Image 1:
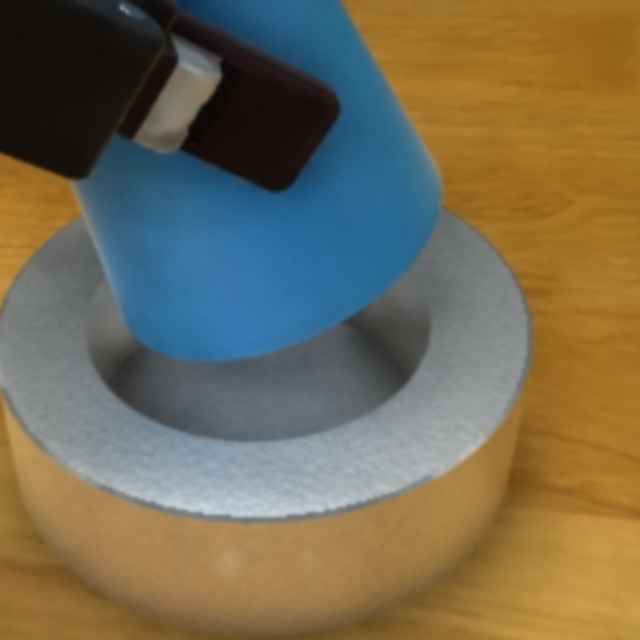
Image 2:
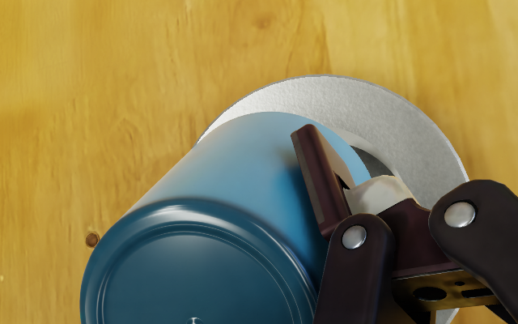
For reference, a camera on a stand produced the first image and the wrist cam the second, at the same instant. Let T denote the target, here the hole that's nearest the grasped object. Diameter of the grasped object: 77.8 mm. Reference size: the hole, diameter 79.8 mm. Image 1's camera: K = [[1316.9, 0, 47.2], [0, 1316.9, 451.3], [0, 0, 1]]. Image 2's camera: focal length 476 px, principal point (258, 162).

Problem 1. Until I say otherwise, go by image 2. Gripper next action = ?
Tilt the grasped object's rear end 3.9° to the left and 20.5° toward the top of the picture, pivoting on its leading end. Shift the grasped object 10 mm to the right and 2 mm toward the bottom of the picture. Then slide it straight in.
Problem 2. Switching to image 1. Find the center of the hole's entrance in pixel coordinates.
(254, 317)
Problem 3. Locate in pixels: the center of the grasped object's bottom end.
(274, 240)
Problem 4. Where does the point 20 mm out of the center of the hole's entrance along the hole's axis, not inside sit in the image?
(253, 250)
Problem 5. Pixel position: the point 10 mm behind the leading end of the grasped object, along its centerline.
(258, 207)
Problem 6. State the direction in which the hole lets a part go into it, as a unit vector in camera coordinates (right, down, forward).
[0.12, 0.68, 0.72]
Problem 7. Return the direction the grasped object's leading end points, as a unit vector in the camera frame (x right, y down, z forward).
[0.46, 0.65, 0.60]
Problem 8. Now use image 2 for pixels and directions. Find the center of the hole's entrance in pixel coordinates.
(307, 222)
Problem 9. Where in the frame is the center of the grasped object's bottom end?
(272, 215)
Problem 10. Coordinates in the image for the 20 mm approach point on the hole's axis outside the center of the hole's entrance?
(295, 219)
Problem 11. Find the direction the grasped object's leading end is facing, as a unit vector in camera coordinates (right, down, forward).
[0.22, -0.18, 0.96]
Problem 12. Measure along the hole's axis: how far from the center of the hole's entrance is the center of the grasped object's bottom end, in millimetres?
15 mm
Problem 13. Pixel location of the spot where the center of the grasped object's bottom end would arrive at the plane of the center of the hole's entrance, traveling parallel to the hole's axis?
(282, 218)
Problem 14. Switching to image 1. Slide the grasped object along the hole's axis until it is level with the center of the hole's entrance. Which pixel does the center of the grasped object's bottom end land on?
(274, 291)
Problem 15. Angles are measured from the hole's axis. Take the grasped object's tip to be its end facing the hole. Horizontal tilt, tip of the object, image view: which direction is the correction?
Left
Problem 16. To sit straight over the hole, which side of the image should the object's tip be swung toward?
Left
